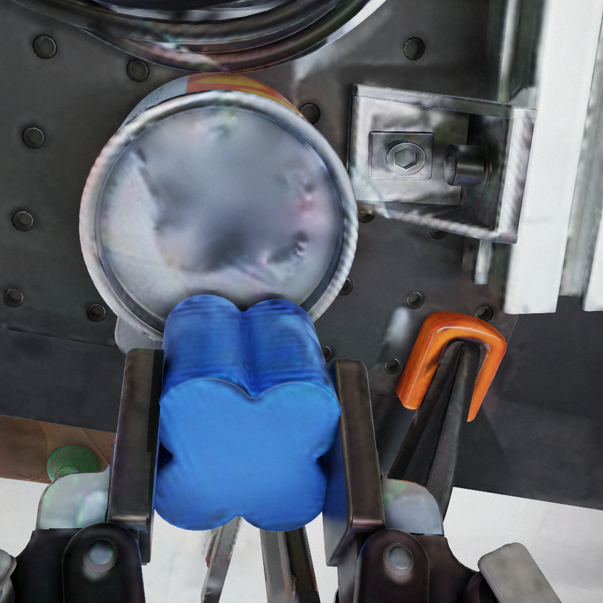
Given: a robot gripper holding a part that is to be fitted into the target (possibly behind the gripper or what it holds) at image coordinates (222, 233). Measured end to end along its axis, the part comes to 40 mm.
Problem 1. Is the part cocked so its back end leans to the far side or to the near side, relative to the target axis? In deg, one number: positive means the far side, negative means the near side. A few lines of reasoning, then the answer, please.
If it were straight, the part would be seen about 28° from end-on
It's seen about 29° from end-on
Its back end leans 29 - 28 = 1° to the far side, so its leading end points to the near side
Answer: 1
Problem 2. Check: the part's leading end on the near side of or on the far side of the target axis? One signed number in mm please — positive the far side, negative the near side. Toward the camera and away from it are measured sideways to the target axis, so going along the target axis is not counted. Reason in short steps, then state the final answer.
Leading end at x=237, y=363, target at x=222, y=233
Gap along the axis ≈ 1.2 mm
Pushed straight in, it lands at x=237, y=361
Its miss has a component of 128.4 px to the far side
Scale that way ≈ 3.81 px/mm
Offset = 128.4 / 3.81 = 33.7 mm
Answer: 33.7
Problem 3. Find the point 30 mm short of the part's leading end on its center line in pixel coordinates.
x=243, y=431
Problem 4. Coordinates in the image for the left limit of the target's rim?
x=96, y=245
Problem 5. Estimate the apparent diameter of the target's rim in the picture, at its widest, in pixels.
248 px
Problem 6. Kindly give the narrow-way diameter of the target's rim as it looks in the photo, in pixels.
237 px
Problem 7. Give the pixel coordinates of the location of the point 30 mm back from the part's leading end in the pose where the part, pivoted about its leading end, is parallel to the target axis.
x=244, y=429
